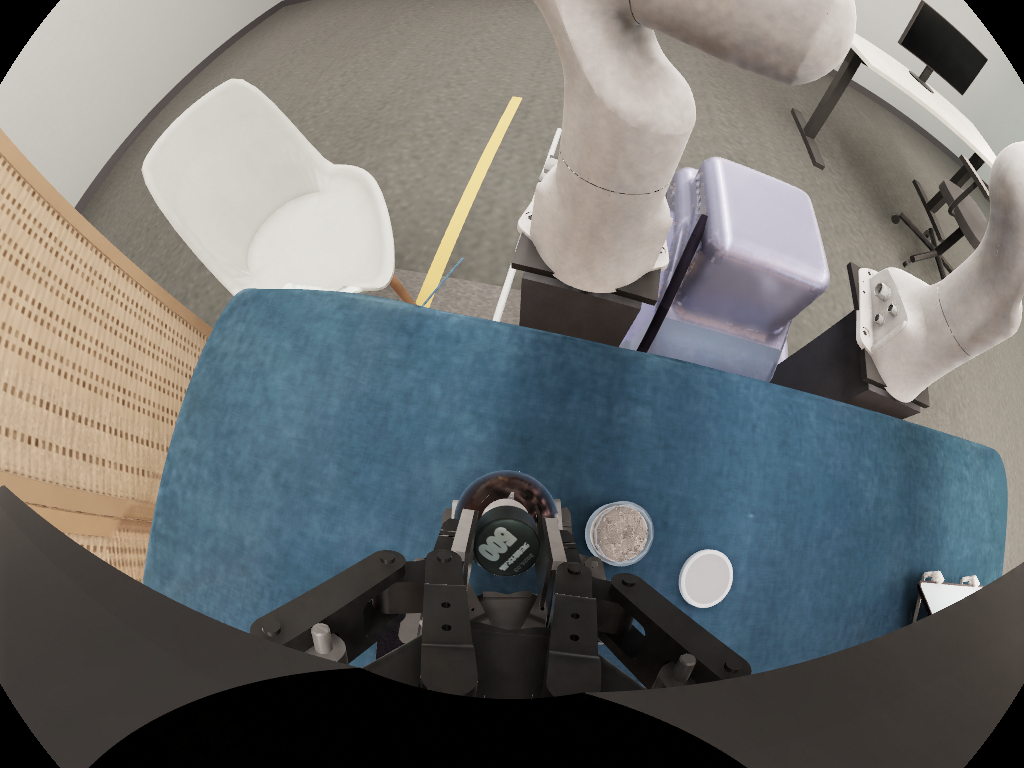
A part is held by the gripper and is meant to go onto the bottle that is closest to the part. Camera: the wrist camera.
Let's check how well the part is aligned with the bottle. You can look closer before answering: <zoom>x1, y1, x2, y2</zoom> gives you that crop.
<zoom>450, 480, 590, 620</zoom>
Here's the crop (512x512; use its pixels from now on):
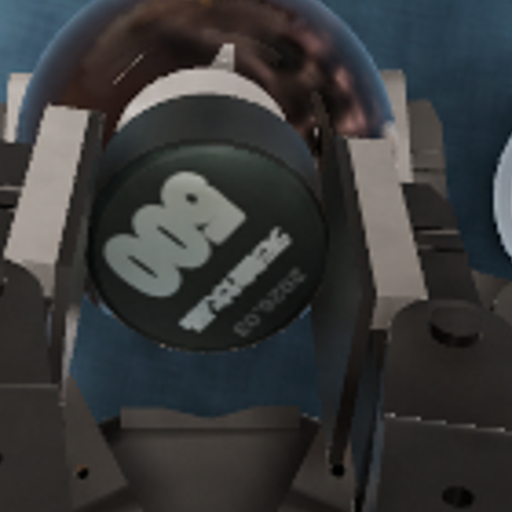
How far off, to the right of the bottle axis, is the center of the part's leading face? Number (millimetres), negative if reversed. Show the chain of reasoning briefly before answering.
Leading end at [207, 196], bottle at [203, 159]
Gap along the axis ≈ 10.7 mm
Pushed straight on, it lands at [207, 193]
Its miss has a component of 4.5 px to the right
Scale that way ≈ 7.71 px/mm
Offset = 4.5 / 7.71 = 0.6 mm
So: 0.6
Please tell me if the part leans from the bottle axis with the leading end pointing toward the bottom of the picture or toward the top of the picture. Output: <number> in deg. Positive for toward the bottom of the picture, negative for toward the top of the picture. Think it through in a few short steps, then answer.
Leading end at [207, 196]
10 mm back along its center line: [207, 232]
If it were straight, that would be at [206, 199]
The difference has a component of 33.0 px toward the bottom of the picture
At about 8.39 px/mm, that's 33.0 / 8.39 = 3.9 mm
Its tail end leans asin(3.9 / 10) = 23° that way, so its leading end points toward the top of the picture
So: -23
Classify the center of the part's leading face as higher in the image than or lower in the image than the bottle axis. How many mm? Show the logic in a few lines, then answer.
Leading end at [207, 196], bottle at [203, 159]
Gap along the axis ≈ 10.7 mm
Pushed straight on, it lands at [207, 193]
Its miss has a component of 34.2 px toward the bottom of the picture
Scale that way ≈ 7.55 px/mm
Offset = 34.2 / 7.55 = 4.5 mm
So: 4.5 mm lower
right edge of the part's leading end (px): [321, 195]
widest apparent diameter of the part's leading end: 228 px
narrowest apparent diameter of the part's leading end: 201 px
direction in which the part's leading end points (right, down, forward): [-0.01, -0.08, 1.00]
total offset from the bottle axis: 4.6 mm
